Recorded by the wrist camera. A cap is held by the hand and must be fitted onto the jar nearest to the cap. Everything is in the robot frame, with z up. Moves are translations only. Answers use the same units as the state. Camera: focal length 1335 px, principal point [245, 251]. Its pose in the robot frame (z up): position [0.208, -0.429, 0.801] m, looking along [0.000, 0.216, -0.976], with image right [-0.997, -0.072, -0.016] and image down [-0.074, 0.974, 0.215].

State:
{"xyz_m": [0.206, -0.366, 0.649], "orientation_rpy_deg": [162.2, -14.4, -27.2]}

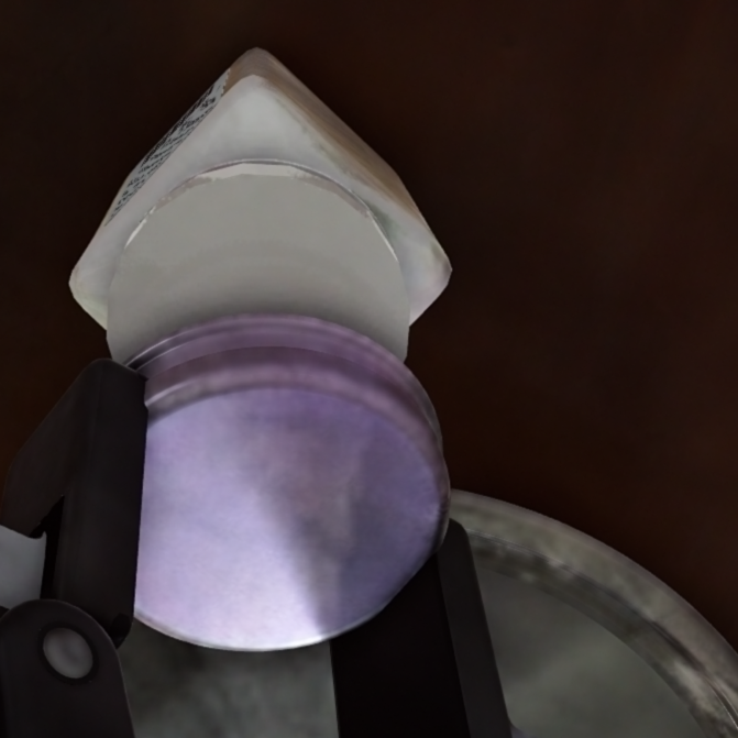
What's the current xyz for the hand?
[0.206, -0.366, 0.649]

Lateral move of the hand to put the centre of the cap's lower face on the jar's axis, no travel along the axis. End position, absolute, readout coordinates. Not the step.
[0.207, -0.380, 0.649]

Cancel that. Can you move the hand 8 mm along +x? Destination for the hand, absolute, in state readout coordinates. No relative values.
[0.214, -0.366, 0.649]
